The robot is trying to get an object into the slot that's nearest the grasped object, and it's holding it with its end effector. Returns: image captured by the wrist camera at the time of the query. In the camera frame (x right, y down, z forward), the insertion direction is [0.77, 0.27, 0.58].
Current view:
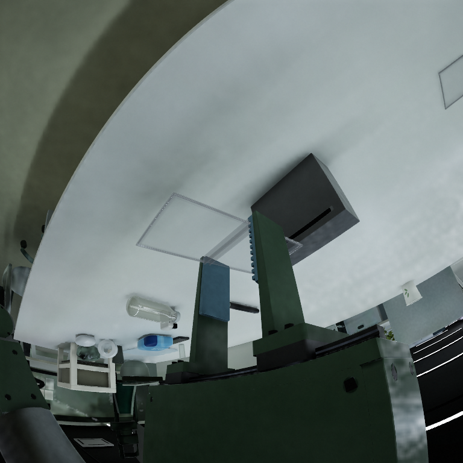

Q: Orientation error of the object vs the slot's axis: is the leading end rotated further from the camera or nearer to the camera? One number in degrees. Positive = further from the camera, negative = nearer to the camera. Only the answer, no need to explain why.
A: 1
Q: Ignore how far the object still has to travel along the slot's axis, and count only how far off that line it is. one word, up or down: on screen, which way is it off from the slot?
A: down
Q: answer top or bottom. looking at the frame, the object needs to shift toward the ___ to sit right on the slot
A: top
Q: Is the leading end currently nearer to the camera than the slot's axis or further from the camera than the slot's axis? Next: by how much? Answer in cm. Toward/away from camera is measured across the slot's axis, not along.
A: further, 0.82 cm
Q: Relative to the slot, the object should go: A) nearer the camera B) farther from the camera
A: A
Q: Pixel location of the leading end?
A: (278, 261)
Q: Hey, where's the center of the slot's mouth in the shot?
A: (304, 228)
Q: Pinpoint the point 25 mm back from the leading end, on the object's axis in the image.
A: (257, 255)
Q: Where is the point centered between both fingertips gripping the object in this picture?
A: (238, 245)
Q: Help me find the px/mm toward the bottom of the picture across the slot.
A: 1.2
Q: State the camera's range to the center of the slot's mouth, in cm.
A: 19.2 cm
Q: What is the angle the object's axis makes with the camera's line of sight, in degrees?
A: 40°
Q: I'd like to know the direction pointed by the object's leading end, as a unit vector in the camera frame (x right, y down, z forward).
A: [0.76, 0.26, 0.60]
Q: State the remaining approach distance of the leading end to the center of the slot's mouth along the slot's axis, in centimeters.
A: 0.62 cm
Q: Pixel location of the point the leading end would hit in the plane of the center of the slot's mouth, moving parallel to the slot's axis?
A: (283, 262)
